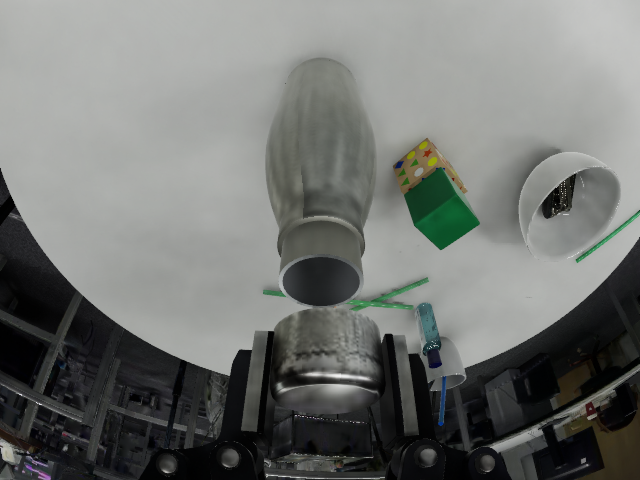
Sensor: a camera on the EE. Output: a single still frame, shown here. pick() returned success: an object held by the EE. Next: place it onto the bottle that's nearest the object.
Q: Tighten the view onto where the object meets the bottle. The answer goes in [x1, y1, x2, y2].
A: [190, 130, 450, 390]
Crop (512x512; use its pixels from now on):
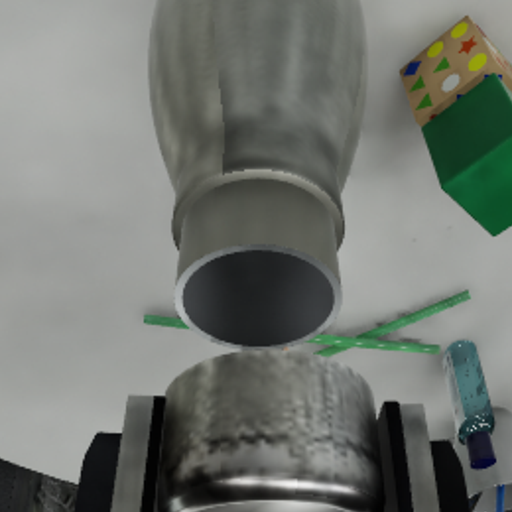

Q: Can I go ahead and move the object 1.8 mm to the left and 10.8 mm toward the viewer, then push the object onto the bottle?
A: Yes. It's already straight, so go ahead.
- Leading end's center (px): [268, 402]
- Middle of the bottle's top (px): [258, 303]
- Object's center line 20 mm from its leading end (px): [269, 500]
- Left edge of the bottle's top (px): [173, 303]
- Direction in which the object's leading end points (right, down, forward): [0.00, -0.68, 0.73]

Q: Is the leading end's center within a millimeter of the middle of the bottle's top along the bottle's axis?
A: No
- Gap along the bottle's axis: 15.5 mm
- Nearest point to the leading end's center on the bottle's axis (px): [258, 371]
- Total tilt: 1°
